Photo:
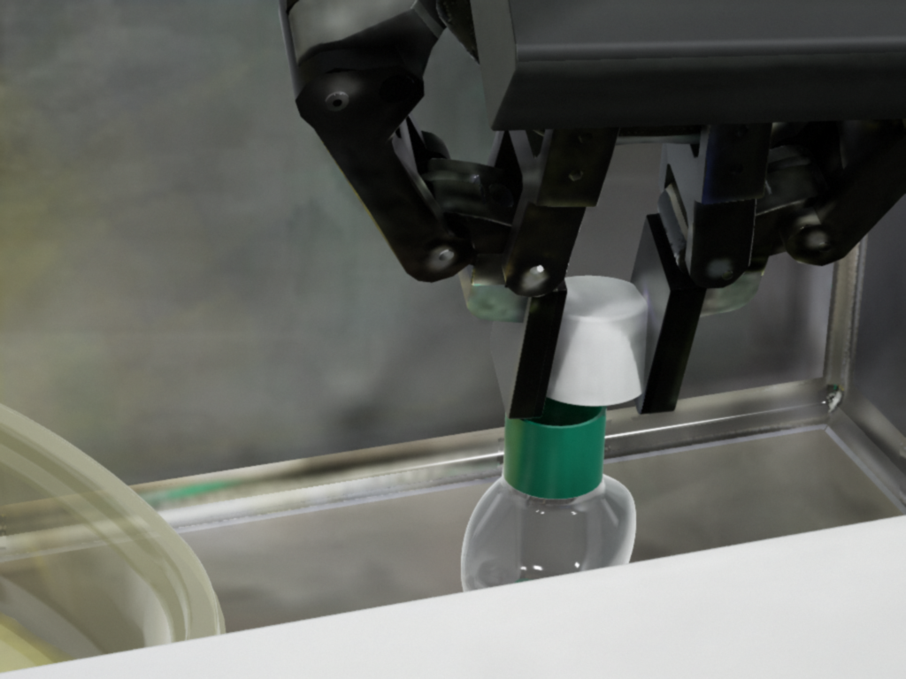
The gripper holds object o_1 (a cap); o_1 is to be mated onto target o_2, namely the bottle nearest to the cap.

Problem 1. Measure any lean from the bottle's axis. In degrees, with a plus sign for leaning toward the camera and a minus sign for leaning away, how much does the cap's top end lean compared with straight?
-4°
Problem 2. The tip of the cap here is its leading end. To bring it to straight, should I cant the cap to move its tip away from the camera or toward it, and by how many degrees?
Tip away from the camera, 4°
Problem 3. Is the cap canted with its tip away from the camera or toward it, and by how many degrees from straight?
Tip toward the camera, 4°
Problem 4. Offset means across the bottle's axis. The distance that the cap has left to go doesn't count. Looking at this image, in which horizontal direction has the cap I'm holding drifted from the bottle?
To the right.
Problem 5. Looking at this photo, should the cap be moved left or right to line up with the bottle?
It should be moved left.
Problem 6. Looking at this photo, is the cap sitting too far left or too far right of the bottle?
It's sitting too far right.
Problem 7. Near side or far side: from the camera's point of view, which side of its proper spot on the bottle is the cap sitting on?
Far side
